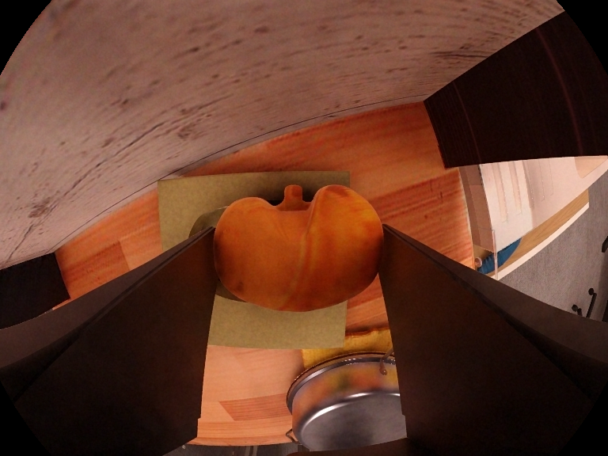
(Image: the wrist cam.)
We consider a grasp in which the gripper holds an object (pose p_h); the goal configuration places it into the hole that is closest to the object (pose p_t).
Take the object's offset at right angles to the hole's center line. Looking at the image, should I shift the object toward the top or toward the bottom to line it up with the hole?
Shift it toward the bottom of the image.

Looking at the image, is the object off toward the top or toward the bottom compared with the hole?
It's off toward the top of the image.

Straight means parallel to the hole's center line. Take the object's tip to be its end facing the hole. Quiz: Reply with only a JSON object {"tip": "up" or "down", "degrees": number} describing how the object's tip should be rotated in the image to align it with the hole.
{"tip": "down", "degrees": 2}

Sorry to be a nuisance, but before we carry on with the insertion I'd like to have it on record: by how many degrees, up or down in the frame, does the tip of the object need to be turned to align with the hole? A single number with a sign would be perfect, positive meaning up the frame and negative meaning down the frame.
-2°

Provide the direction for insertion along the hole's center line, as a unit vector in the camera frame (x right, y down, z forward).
[-0.02, -0.15, 0.99]

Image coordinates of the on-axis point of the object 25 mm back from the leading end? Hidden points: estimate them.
[298, 268]

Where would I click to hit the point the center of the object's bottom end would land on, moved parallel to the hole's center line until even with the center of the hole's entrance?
[298, 239]

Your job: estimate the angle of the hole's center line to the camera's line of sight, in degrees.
19 degrees

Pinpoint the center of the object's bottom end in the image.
[298, 245]

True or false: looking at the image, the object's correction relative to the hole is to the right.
False

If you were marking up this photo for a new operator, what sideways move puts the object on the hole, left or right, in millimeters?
Left, 22 mm

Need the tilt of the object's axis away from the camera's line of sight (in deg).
15 degrees

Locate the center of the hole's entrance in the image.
[251, 254]

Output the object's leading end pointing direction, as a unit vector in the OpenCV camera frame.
[-0.03, -0.19, 0.98]

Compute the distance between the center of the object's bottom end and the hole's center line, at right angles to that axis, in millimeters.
23 mm
